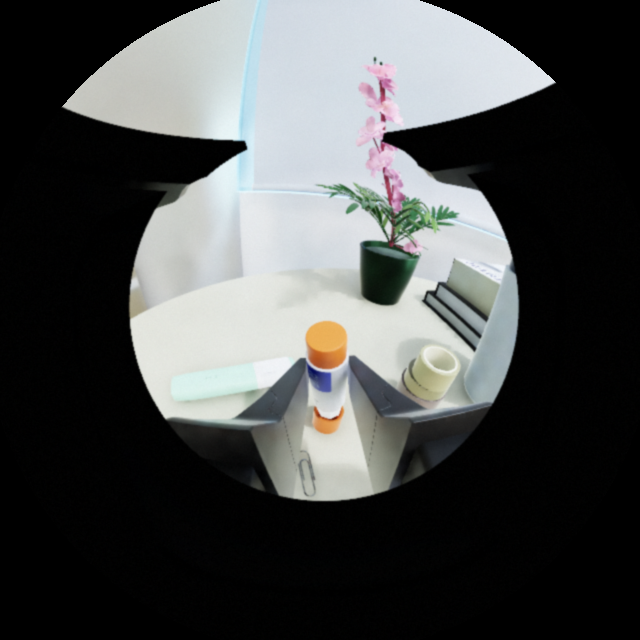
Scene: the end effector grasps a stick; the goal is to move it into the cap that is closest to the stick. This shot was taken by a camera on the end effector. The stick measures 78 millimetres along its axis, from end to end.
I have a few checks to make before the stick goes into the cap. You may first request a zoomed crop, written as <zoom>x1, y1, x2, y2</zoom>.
<zoom>270, 330, 380, 440</zoom>
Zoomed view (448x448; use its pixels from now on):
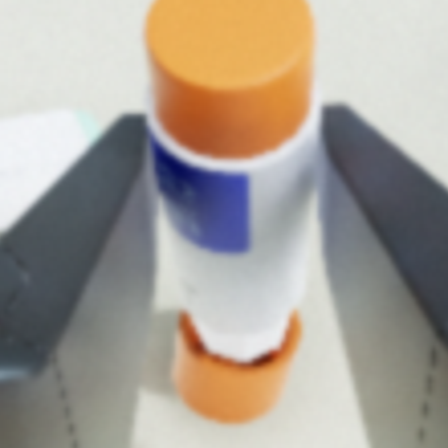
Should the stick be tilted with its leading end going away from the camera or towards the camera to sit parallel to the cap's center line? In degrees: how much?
towards, 13 degrees
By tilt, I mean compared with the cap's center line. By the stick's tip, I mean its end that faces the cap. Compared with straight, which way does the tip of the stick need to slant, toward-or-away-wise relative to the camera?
Toward the camera
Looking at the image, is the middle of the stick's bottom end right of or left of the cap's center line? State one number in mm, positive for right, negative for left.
0.0
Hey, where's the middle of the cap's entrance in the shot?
[240, 324]
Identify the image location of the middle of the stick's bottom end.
[242, 317]
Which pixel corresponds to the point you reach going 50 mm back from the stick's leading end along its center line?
[235, 164]
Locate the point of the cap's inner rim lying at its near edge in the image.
[231, 367]
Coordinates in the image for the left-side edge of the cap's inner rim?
[188, 314]
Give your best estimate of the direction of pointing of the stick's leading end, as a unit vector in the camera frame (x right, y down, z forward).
[0.05, 0.71, 0.71]
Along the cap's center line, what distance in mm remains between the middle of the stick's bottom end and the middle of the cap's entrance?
2.5 mm
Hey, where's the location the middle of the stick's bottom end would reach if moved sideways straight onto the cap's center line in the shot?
[242, 316]
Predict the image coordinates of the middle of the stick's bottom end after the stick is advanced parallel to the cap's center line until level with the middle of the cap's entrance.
[240, 325]
